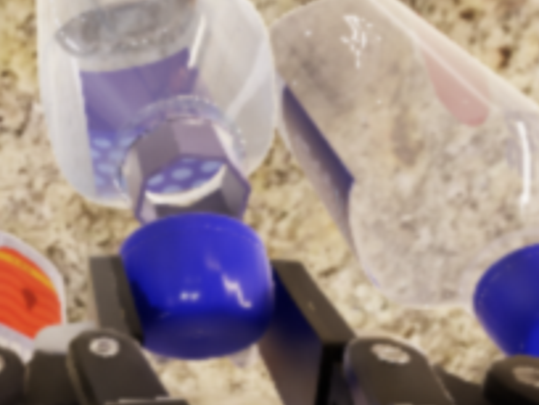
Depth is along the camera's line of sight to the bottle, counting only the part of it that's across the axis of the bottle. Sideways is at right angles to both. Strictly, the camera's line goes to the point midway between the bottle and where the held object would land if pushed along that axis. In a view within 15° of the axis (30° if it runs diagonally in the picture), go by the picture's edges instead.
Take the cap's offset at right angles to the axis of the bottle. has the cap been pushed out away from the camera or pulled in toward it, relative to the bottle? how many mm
pushed out away from the camera, 4 mm

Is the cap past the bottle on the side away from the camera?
Yes

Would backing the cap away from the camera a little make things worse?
Yes

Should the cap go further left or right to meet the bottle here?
right

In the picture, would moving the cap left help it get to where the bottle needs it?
No

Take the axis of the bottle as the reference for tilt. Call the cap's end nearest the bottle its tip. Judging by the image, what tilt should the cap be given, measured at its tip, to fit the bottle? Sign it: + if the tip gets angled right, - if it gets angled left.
-10°

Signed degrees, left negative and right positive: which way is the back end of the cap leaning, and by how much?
-10°

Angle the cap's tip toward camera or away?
away
